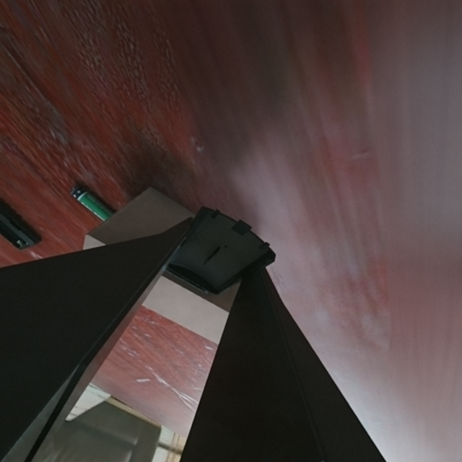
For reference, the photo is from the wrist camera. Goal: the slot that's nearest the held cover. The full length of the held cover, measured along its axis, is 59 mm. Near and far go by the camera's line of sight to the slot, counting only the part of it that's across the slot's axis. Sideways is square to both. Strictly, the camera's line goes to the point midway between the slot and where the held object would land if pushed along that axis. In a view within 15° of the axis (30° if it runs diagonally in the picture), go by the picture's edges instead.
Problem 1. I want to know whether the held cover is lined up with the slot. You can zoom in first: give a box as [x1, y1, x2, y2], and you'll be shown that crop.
[90, 180, 250, 340]
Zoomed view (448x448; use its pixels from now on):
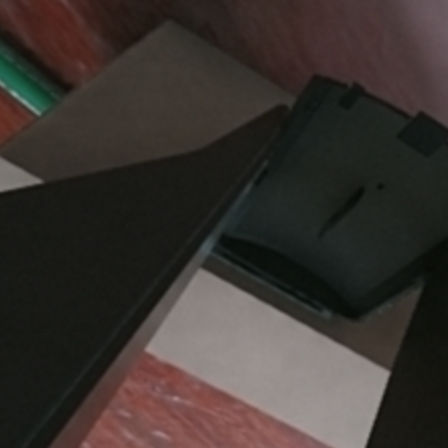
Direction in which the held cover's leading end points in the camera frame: [-0.47, 0.49, 0.73]

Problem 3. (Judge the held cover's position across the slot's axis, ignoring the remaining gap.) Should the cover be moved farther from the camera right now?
Yes
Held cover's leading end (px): x=290, y=271
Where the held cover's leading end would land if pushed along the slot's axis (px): x=284, y=279
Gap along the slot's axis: 3.3 mm
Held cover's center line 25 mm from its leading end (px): x=336, y=226

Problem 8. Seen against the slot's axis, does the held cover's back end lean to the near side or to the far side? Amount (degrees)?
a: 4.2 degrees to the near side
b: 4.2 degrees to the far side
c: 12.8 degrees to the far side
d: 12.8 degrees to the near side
d

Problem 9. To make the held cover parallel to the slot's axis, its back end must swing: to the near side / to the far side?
Far side
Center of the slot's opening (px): x=252, y=251
